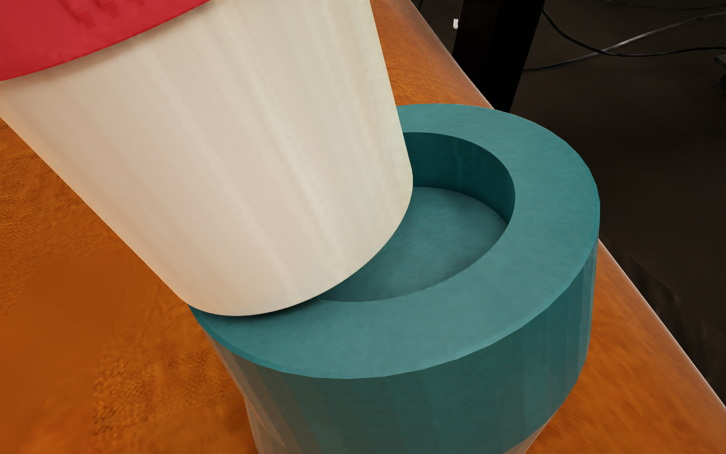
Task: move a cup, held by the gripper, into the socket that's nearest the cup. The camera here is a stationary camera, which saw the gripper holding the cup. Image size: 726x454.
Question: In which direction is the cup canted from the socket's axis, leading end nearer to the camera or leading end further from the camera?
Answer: further
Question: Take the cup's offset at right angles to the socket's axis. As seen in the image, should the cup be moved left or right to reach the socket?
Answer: Right
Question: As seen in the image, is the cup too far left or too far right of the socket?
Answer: Too far left
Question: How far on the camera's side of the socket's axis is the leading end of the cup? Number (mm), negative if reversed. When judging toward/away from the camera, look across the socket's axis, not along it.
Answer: 0.4
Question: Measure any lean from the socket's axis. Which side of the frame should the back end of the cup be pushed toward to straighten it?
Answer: Right
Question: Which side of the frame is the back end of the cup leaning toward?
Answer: Left
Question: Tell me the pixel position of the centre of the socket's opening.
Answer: (377, 202)
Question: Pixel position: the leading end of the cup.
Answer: (286, 210)
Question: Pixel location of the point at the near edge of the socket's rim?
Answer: (416, 291)
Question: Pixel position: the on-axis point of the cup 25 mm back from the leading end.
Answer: (242, 132)
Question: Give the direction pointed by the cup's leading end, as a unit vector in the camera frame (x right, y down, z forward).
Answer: [0.31, 0.69, 0.65]
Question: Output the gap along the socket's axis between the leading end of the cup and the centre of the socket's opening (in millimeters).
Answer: 6.6
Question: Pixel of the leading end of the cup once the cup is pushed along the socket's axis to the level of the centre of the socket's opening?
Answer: (293, 229)
